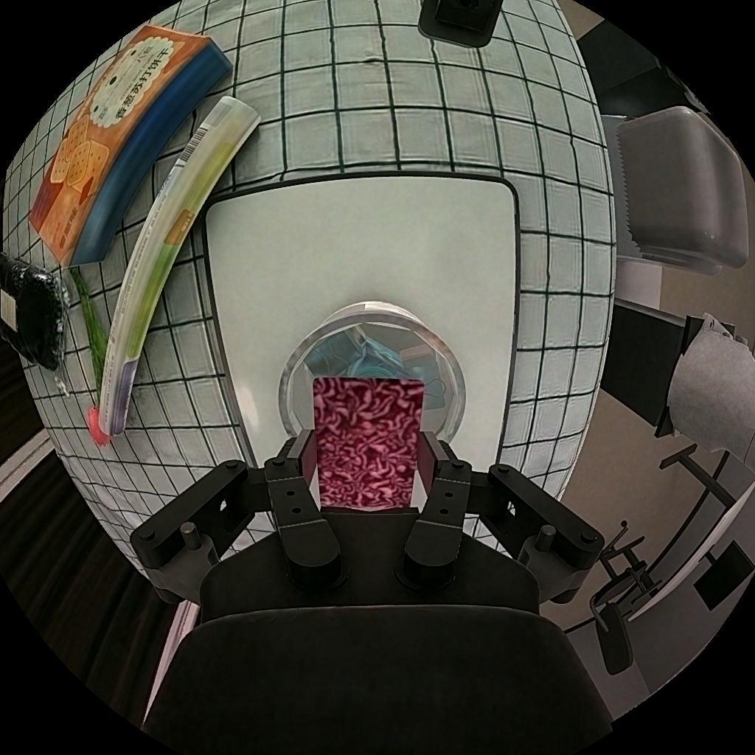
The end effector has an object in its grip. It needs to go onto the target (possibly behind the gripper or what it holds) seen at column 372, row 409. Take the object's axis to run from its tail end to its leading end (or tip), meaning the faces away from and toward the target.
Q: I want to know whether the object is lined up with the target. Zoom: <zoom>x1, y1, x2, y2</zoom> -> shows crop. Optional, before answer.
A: <zoom>140, 150, 560, 570</zoom>
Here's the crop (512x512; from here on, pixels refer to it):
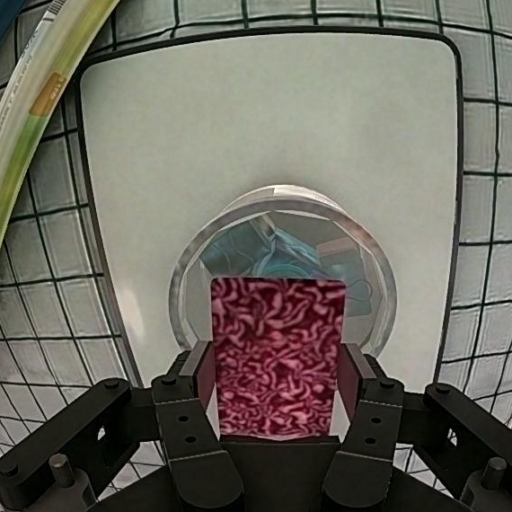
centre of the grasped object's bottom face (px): (274, 367)
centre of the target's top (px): (283, 316)
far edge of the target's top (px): (286, 404)
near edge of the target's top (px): (280, 198)
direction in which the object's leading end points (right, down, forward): [-0.04, -0.30, 0.95]
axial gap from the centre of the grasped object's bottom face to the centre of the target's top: 4.4 mm
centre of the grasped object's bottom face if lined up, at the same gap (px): (283, 321)
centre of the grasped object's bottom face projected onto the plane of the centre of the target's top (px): (274, 362)
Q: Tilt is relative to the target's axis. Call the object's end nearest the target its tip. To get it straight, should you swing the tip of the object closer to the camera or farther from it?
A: closer
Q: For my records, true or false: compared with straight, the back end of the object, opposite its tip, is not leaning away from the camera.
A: True
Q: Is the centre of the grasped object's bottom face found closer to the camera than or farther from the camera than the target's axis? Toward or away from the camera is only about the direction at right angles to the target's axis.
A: farther
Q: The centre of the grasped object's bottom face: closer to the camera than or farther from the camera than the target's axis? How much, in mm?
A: 24.2 mm farther
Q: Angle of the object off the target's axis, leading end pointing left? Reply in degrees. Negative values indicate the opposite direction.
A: 0
